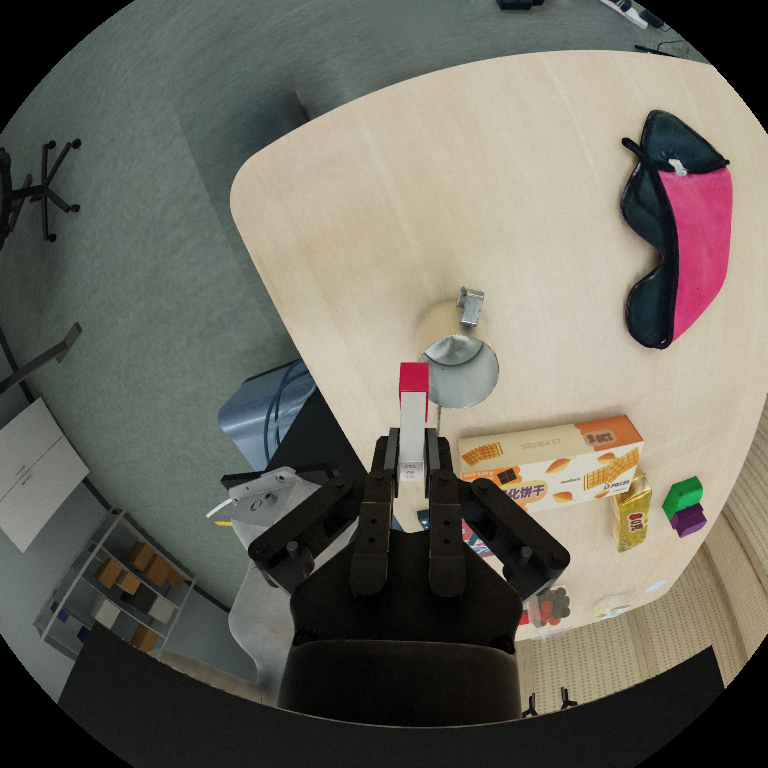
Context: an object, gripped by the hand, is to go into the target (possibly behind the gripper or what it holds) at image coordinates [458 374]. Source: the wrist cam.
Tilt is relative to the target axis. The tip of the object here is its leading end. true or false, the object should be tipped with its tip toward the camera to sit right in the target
false
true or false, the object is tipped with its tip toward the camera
true
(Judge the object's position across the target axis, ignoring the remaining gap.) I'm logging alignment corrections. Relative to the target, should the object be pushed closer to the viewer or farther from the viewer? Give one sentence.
It should be pushed farther from the viewer.
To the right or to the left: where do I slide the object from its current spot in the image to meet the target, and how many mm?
To the right, 30.5 mm
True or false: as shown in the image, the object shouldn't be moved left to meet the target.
True
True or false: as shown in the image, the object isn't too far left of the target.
False
